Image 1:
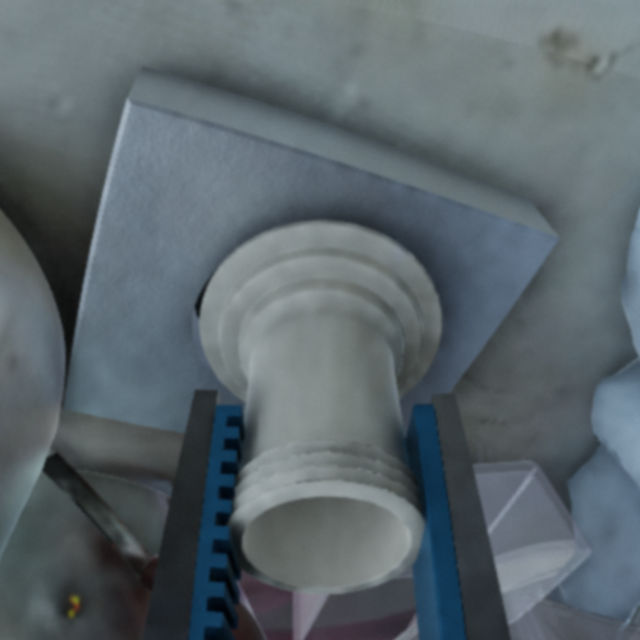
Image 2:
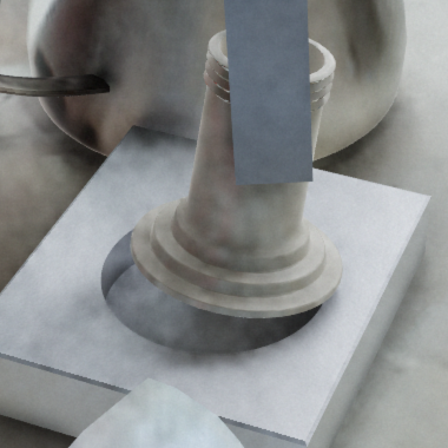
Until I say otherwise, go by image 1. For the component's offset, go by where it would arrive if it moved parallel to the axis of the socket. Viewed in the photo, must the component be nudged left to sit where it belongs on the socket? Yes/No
Yes
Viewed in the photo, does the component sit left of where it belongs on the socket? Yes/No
No
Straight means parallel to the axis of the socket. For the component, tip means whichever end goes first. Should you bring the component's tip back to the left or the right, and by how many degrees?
The left, 6°
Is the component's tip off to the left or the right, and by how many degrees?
The right, 6°
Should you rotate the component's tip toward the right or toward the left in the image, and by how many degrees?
Toward the left, 6°
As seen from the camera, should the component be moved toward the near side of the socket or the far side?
far
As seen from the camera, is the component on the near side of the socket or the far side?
near
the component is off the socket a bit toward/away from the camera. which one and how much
toward, 5 mm
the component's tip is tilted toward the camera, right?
no
